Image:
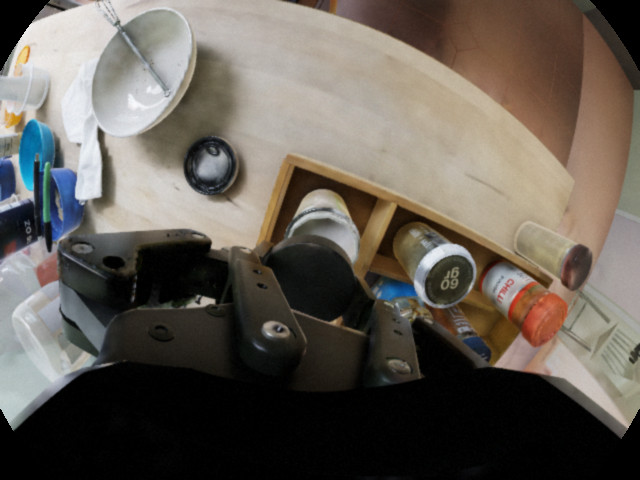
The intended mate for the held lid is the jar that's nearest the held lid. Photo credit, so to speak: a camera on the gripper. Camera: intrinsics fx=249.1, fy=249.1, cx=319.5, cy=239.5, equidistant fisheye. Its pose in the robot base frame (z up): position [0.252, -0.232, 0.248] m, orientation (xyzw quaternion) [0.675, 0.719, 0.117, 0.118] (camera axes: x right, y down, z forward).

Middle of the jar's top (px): (321, 251)
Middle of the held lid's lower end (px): (308, 277)
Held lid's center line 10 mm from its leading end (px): (307, 286)
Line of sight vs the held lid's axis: 29 deg
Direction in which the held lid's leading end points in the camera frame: [0.02, -0.34, 0.94]
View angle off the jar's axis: 22 deg
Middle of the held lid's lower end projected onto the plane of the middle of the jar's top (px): (309, 265)
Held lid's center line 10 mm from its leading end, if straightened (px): (307, 286)
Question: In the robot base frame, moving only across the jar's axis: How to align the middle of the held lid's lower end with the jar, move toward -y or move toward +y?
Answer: +y
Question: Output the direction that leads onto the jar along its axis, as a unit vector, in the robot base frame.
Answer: [0.00, 0.00, -1.00]
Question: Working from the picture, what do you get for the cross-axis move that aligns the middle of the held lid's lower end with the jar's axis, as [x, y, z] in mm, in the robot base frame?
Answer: [-9.4, 6.6, 0.0]
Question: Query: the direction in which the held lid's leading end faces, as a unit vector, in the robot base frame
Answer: [-0.02, 0.01, -1.00]
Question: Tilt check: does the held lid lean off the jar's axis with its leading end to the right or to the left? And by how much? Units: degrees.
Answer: 0 deg
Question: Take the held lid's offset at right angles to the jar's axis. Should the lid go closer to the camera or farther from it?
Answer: Closer
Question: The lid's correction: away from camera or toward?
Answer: Toward the camera.
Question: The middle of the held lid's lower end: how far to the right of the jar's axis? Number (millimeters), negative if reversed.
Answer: -6.5
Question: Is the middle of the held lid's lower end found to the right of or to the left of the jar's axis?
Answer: Left
